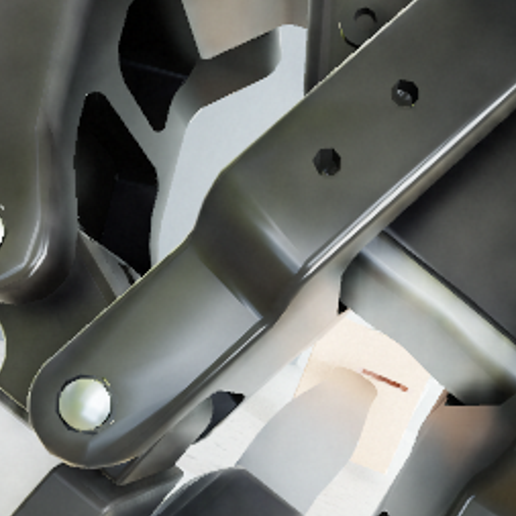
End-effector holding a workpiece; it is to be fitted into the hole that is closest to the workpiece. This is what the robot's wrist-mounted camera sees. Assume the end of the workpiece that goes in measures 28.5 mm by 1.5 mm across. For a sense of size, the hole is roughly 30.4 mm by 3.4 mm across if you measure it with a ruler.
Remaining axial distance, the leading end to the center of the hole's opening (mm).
Unclear when looking along the axis: roughly 0 to 5 mm. A side view would help.

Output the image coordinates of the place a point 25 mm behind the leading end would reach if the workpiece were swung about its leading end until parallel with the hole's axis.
(365,379)

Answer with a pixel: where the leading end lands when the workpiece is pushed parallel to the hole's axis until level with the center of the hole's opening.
(360,375)

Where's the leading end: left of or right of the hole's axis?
left

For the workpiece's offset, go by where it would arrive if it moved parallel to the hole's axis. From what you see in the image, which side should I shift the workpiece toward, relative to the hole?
The right

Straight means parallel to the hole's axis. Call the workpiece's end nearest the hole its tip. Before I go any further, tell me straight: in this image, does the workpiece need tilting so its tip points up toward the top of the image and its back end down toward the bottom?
No

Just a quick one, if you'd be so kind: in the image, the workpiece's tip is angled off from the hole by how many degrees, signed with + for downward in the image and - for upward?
-6°

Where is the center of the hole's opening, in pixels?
(385,380)

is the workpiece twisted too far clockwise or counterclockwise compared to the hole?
clockwise

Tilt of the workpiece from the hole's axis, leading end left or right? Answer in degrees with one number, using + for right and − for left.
+14

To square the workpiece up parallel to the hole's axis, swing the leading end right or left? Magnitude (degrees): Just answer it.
14 deg left

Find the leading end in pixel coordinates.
(360,375)

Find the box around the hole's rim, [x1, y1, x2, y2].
[361, 368, 409, 392]
